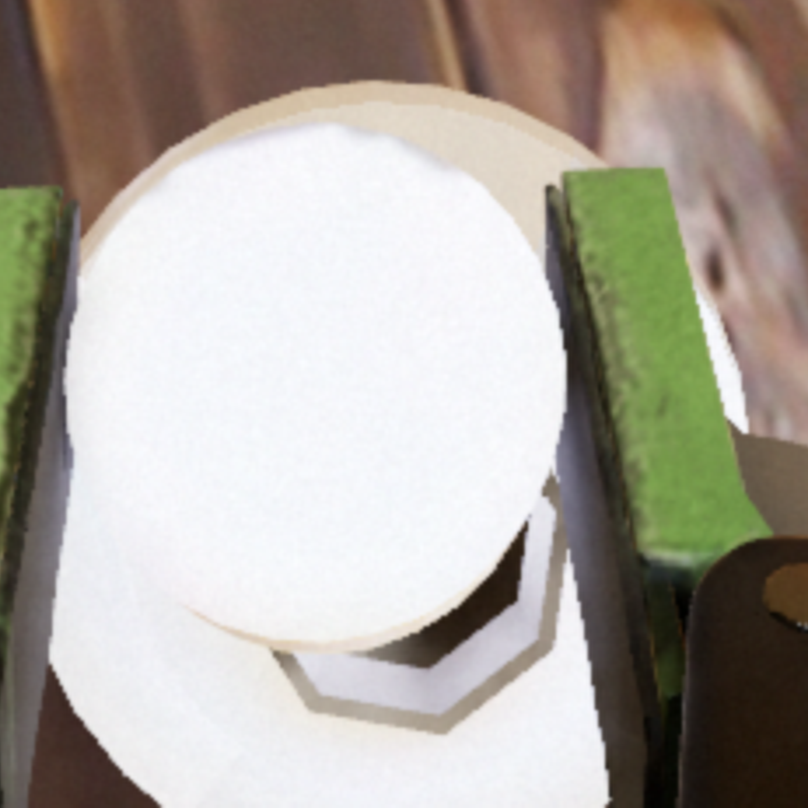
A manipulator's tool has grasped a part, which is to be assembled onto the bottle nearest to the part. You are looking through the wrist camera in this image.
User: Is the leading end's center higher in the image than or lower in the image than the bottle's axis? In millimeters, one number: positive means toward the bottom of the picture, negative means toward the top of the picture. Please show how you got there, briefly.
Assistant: Leading end at (322, 409), bottle at (403, 550)
Gap along the axis ≈ 14.3 mm
Pushed straight on, it lands at (321, 393)
Its miss has a component of 157.5 px toward the top of the picture
Scale that way ≈ 13.3 px/mm
Offset = 157.5 / 13.3 = 11.8 mm
So: -11.8

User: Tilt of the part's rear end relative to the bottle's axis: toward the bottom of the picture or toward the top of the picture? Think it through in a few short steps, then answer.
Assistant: Leading end at (322, 409)
20 mm back along its center line: (314, 364)
If it were straight, that would be at (322, 437)
The difference has a component of 71.6 px toward the top of the picture
At about 16.16 px/mm, that's 71.6 / 16.16 = 4.4 mm
Its rear end leans asin(4.4 / 20) = 13° that way, so its leading end points toward the bottom of the picture
So: up

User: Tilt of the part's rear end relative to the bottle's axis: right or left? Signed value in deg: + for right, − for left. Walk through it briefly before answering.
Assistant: Leading end at (322, 409)
20 mm back along its center line: (314, 364)
If it were straight, that would be at (322, 437)
The difference has a component of 8.4 px left
At about 15.39 px/mm, that's 8.4 / 15.39 = 0.5 mm
Its rear end leans asin(0.5 / 20) = 1° that way, so its leading end points right
So: -1

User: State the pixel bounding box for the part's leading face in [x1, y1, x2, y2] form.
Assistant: [99, 186, 545, 653]
